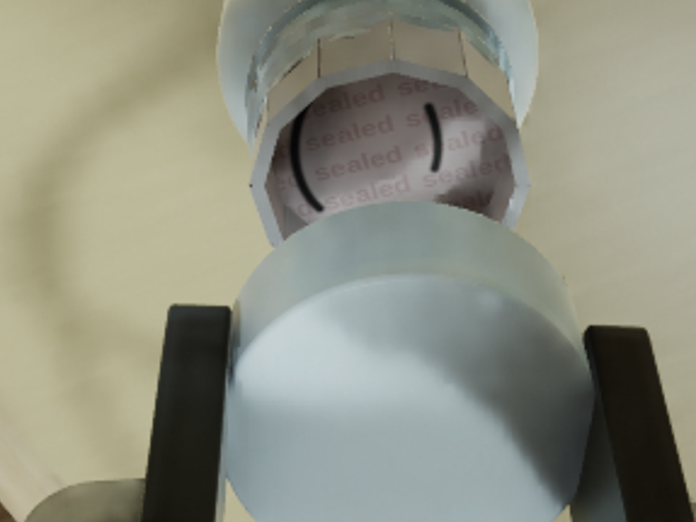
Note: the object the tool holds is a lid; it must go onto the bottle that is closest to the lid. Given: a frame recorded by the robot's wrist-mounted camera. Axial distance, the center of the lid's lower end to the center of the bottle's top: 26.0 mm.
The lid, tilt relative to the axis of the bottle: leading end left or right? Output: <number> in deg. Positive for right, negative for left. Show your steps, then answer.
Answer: Leading end at (402, 355)
10 mm back along its center line: (405, 403)
If it were straight, that would be at (405, 407)
The difference has a component of 0.1 px right
At about 8.42 px/mm, that's 0.1 / 8.42 = 0.0 mm
Its back end leans asin(0.0 / 10) = 0° that way
Answer: 0

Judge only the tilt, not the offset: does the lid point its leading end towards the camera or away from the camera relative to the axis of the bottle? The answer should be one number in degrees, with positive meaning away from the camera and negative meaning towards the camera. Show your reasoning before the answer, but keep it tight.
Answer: If it were straight, the lid would be seen about 38° from end-on
It's seen about 35° from end-on
Its back end leans 38 - 35 = 3° towards the camera, so its leading end points away from the camera
Answer: 3

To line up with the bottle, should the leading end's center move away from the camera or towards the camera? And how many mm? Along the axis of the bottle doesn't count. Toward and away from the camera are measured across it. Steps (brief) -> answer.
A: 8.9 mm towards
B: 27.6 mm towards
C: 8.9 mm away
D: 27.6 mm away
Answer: Leading end at (402, 355), bottle at (390, 186)
Gap along the axis ≈ 26.0 mm
Pushed straight on, it lands at (394, 240)
Its miss has a component of 54.1 px away from the camera
Scale that way ≈ 6.1 px/mm
Offset = 54.1 / 6.1 = 8.9 mm
Answer: A

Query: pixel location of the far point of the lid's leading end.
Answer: (411, 492)

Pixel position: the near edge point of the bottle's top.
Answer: (382, 59)

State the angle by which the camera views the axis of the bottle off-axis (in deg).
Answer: 31°

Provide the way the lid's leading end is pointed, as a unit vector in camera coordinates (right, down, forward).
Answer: [-0.02, -0.50, 0.86]

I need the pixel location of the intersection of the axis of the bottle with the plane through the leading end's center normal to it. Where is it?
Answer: (398, 297)
